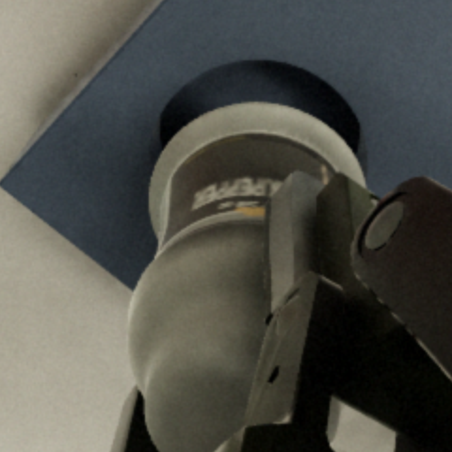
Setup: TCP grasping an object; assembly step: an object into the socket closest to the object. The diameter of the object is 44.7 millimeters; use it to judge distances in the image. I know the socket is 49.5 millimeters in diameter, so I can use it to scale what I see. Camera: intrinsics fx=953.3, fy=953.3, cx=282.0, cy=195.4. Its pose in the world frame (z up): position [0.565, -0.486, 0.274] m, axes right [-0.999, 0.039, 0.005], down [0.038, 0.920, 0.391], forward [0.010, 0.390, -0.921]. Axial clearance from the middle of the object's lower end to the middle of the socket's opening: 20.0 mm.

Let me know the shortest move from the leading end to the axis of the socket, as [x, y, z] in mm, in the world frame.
[0.4, -0.1, 0.0]
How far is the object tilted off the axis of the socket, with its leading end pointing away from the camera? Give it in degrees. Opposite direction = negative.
-4
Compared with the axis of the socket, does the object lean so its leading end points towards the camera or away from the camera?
Towards
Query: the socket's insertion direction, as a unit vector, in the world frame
[0.00, 0.00, -1.00]
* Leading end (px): [258, 202]
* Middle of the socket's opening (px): [258, 166]
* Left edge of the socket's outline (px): [148, 161]
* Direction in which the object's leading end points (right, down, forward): [0.01, -0.45, 0.89]
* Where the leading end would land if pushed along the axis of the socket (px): [259, 167]
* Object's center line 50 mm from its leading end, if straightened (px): [252, 327]
